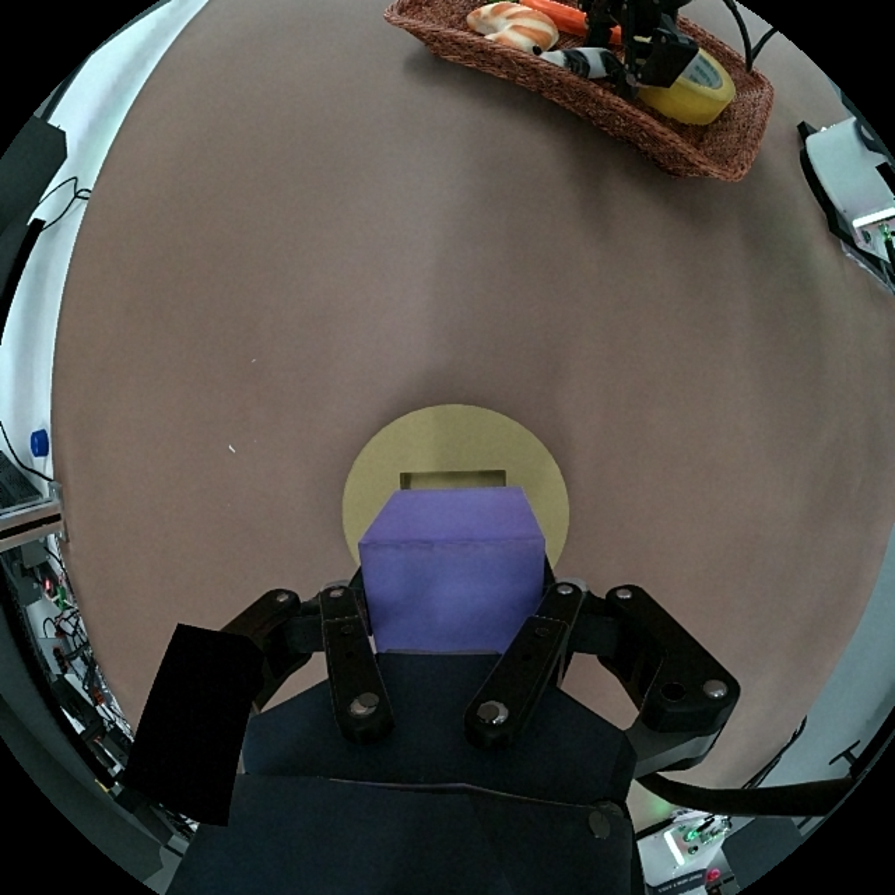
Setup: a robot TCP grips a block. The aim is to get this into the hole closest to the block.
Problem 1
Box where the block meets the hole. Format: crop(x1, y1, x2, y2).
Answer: crop(320, 390, 560, 630)
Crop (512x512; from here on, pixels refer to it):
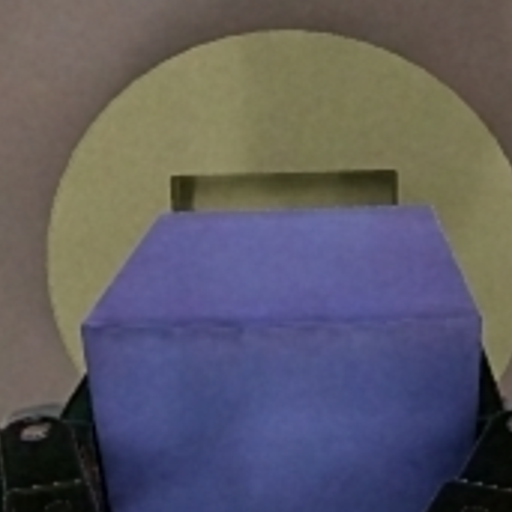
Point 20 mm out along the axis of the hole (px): [283, 306]
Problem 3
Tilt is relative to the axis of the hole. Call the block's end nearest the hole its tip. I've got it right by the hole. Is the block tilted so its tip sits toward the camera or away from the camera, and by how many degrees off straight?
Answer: Tip toward the camera, 3°
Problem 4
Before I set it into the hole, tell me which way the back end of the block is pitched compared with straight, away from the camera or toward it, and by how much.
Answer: Away from the camera by 3°
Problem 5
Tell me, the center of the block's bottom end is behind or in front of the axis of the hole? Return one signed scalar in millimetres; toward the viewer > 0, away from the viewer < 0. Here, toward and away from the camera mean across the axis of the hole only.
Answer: 4.9
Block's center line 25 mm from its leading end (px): [295, 386]
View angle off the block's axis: 26 deg
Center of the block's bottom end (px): [300, 334]
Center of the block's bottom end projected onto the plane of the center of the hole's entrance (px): [305, 268]
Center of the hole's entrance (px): [286, 282]
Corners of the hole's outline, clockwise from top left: [169, 175], [397, 169], [397, 380], [184, 383]
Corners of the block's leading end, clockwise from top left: [159, 211], [431, 202], [427, 438], [183, 442]
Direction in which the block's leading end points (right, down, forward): [0.07, -0.17, 0.98]
